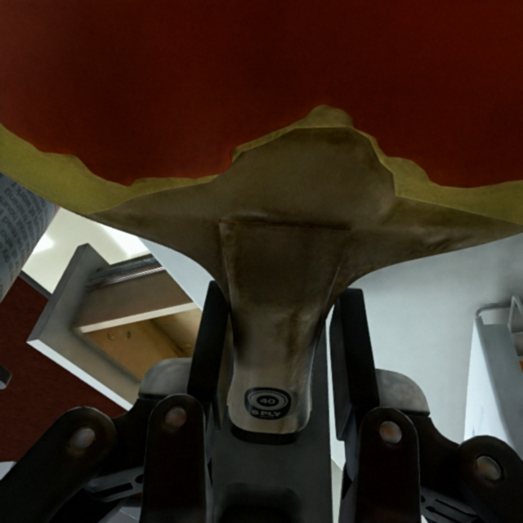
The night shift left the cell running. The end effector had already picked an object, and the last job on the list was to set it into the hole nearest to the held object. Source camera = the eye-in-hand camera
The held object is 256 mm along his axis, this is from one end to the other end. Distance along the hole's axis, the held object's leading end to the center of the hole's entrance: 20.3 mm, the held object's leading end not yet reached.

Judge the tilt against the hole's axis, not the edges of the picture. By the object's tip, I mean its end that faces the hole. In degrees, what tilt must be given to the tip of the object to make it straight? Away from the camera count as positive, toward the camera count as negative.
-2°

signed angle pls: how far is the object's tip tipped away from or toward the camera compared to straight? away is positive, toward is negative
+2°

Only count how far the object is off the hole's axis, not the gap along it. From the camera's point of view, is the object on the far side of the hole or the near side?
The near side

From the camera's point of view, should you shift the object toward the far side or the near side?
The far side
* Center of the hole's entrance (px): (266, 414)
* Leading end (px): (269, 402)
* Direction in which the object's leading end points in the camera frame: [-0.04, 0.65, 0.75]
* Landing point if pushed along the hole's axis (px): (266, 422)
